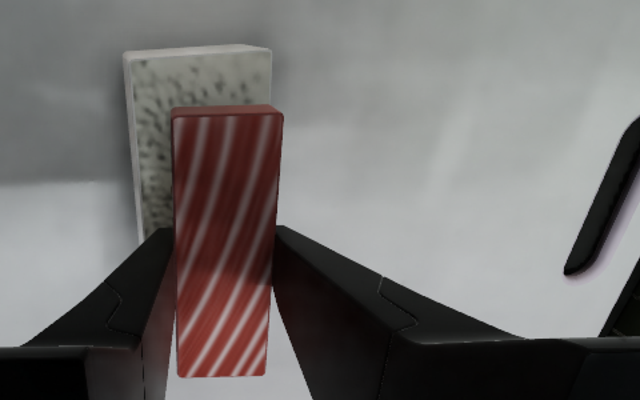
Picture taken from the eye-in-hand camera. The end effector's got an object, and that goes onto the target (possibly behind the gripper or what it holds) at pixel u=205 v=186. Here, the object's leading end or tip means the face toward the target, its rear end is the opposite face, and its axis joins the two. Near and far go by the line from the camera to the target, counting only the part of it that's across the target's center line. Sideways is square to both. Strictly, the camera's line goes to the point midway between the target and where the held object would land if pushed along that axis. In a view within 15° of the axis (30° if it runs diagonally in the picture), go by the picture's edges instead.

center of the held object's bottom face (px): [218, 241]
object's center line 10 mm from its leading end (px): [223, 260]
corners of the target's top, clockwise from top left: [127, 58], [275, 48], [264, 283], [148, 301]
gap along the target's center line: 5.7 mm
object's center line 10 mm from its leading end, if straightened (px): [230, 261]
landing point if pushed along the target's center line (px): [213, 230]
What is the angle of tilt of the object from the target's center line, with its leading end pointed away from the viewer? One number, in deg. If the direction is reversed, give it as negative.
6
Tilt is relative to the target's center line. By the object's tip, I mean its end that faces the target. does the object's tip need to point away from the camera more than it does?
no
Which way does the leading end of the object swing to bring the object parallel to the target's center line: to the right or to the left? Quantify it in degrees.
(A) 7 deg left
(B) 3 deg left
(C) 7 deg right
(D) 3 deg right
A
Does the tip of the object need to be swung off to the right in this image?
No.
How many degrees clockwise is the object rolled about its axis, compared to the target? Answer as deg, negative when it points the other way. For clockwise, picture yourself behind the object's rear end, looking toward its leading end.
1
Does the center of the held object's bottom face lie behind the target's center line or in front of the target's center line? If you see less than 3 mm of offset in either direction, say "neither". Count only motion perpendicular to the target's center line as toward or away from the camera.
behind
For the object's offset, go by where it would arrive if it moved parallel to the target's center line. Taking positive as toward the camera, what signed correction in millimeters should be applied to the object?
+13.5 mm
